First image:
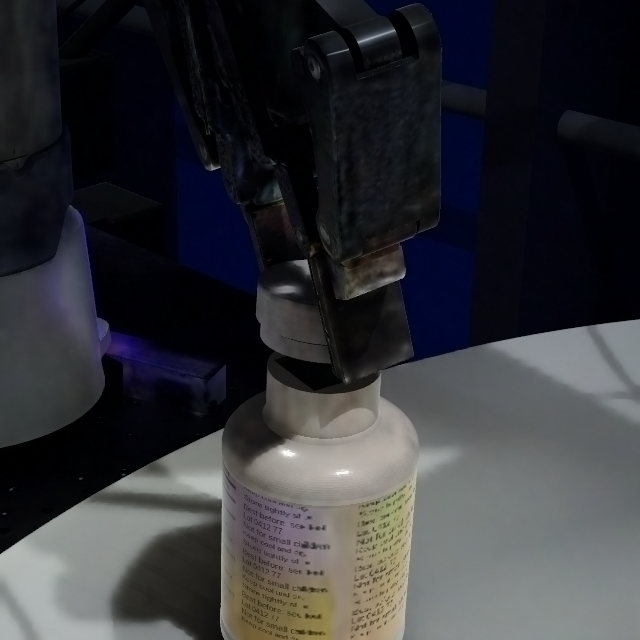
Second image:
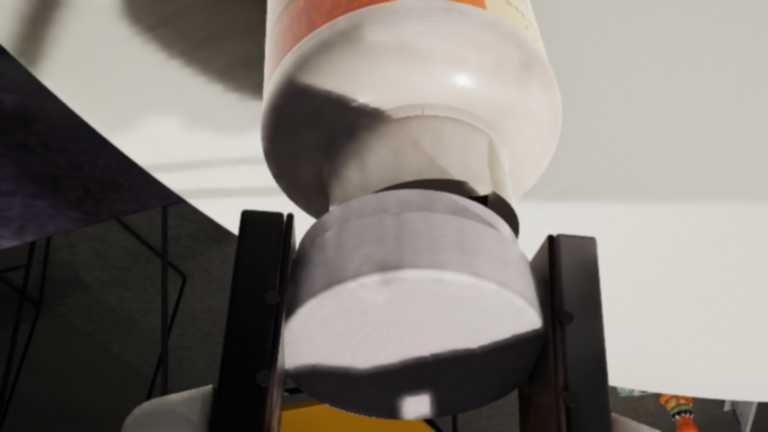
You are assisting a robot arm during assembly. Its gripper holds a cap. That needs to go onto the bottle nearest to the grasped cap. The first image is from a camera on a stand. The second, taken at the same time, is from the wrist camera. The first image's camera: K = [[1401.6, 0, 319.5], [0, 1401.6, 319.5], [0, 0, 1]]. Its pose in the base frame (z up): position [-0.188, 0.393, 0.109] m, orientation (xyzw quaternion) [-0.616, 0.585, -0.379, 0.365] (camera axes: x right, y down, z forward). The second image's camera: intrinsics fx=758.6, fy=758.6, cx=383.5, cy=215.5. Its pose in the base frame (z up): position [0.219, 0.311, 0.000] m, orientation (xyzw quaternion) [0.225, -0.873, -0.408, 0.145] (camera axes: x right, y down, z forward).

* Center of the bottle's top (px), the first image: [324, 365]
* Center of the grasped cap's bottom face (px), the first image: [325, 337]
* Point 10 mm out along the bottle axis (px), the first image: [325, 333]
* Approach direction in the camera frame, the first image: [-0.04, 0.89, 0.45]
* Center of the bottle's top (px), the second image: [425, 241]
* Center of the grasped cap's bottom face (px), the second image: [407, 268]
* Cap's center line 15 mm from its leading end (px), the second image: [411, 347]
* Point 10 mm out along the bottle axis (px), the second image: [431, 291]
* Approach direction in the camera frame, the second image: [-0.07, -0.78, 0.63]
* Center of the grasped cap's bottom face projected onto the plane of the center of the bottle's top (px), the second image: [404, 235]
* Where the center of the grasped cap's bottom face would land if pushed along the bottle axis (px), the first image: [324, 358]

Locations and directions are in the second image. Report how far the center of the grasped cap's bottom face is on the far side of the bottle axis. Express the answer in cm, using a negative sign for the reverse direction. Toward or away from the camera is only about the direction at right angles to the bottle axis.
-0.23

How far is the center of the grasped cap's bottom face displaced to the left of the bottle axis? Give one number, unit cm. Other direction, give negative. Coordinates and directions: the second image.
0.34

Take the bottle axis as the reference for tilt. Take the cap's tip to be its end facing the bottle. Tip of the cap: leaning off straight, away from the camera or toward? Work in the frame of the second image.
Away

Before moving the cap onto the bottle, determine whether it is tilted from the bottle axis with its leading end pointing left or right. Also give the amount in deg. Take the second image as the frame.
Right, 3°

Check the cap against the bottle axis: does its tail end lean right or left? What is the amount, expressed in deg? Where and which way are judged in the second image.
Left, 3°
